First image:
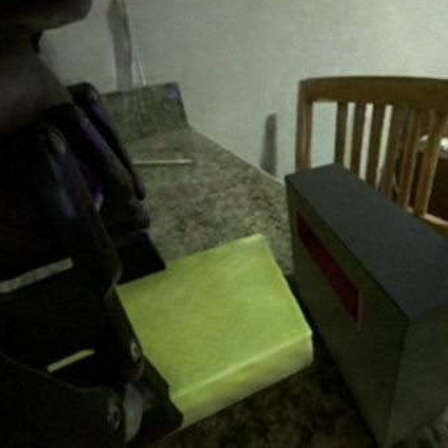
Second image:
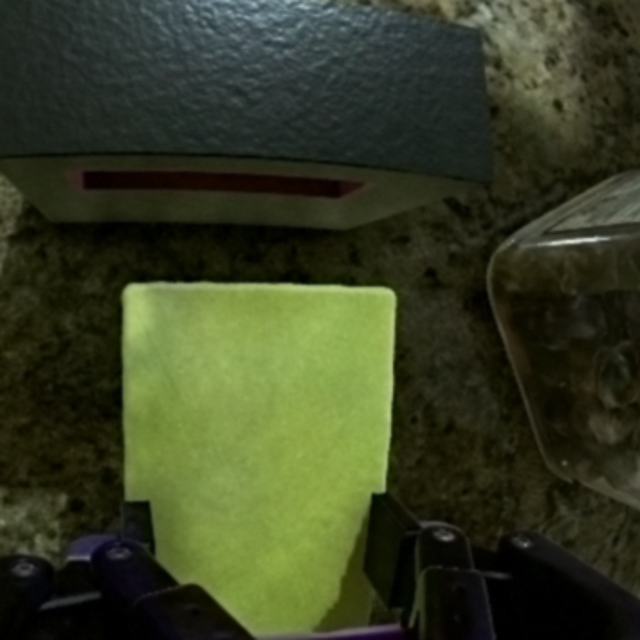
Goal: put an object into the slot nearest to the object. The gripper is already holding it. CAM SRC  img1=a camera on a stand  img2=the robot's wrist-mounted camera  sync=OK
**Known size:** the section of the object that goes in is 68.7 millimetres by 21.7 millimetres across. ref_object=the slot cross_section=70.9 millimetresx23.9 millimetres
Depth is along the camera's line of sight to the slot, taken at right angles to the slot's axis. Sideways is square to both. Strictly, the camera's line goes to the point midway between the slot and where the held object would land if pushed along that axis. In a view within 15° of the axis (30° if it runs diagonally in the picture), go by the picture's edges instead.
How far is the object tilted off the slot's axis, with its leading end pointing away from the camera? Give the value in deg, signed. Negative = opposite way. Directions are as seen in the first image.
0.4

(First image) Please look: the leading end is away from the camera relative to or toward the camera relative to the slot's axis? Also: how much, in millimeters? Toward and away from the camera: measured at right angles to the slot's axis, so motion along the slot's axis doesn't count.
6.5 mm toward

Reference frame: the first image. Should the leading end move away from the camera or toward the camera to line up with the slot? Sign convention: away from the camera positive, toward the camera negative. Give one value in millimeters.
6.5

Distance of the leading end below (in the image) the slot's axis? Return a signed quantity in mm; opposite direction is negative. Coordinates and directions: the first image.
7.0
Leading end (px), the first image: [284, 286]
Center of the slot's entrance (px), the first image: [321, 258]
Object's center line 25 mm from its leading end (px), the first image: [235, 305]
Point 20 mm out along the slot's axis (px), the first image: [288, 270]
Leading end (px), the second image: [257, 283]
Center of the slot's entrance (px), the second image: [220, 182]
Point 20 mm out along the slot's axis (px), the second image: [220, 260]
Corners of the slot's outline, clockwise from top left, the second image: [74, 171], [369, 183], [338, 198], [83, 189]
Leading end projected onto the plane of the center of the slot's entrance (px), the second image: [257, 184]
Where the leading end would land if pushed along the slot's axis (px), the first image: [330, 269]
